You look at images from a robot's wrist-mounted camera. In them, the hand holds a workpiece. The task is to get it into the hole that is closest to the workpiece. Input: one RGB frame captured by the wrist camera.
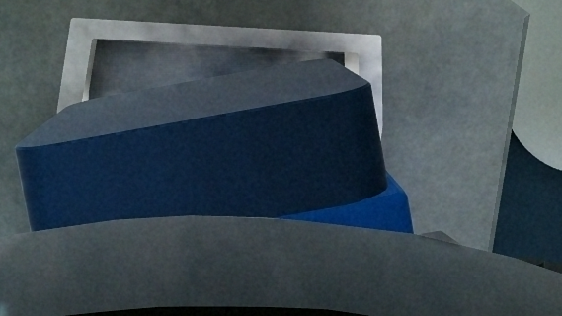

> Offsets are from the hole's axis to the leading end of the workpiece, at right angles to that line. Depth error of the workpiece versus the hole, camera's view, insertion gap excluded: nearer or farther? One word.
farther

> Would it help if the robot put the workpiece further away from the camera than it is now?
No

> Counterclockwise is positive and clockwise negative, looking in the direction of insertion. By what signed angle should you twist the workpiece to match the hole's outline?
-13.9°

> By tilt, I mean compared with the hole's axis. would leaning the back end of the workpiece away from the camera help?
yes

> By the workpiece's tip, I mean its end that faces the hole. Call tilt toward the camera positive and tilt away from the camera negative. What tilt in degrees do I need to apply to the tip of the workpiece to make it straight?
+11.5°

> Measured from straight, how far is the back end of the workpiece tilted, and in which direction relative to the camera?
11.5°, toward the camera
